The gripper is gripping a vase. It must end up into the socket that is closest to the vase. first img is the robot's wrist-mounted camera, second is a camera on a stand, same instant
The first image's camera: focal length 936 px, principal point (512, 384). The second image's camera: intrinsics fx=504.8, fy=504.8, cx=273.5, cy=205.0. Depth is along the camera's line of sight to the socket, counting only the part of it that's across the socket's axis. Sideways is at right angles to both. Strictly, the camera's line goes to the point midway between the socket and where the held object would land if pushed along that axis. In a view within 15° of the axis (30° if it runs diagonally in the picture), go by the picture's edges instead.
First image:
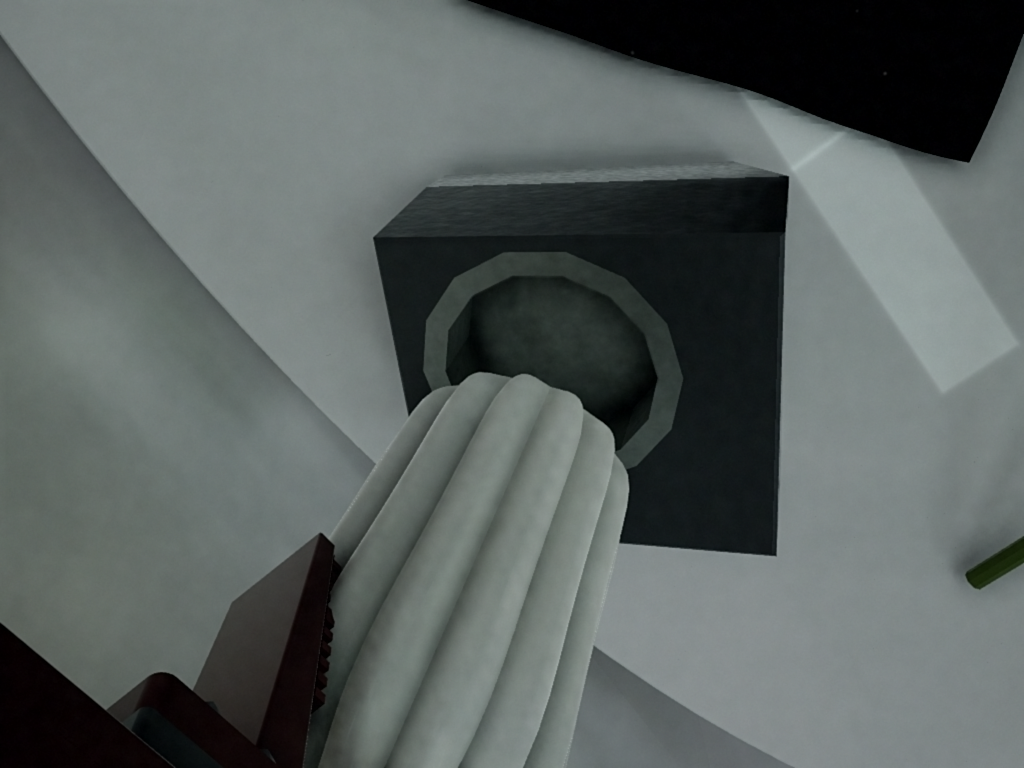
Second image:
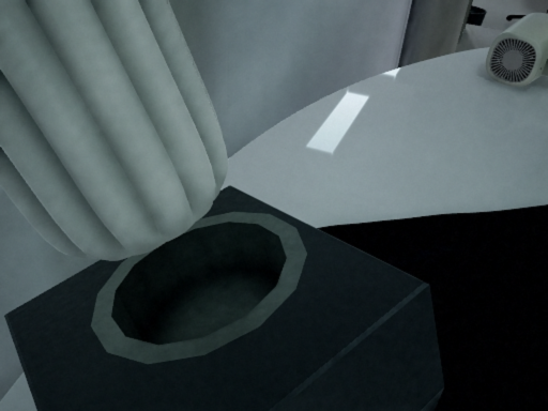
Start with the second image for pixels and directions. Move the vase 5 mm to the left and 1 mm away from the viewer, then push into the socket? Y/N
No. That move goes the wrong way. Swing the vase's rear end 4° to the right, pivoting on its leading end. Shift the vase 5 mm to the right and 1 mm away from the viewer. Then slide it straight in.
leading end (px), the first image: (523, 447)
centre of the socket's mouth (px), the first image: (547, 374)
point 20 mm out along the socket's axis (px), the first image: (529, 412)
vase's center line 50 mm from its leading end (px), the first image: (459, 594)
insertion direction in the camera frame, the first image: [0.27, -0.50, 0.83]
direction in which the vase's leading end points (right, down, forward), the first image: [0.28, -0.56, 0.78]
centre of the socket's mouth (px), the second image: (198, 274)
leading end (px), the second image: (151, 211)
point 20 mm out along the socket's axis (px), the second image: (176, 225)
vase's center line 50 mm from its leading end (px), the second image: (59, 49)
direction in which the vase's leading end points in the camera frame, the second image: [0.33, 0.80, 0.51]
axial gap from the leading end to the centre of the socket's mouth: 28 mm
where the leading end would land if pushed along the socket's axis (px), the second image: (185, 283)
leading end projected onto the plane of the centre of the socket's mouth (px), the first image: (550, 390)
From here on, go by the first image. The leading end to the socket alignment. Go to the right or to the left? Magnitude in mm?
left, 3 mm
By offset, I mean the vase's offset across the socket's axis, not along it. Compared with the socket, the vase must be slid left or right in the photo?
Left
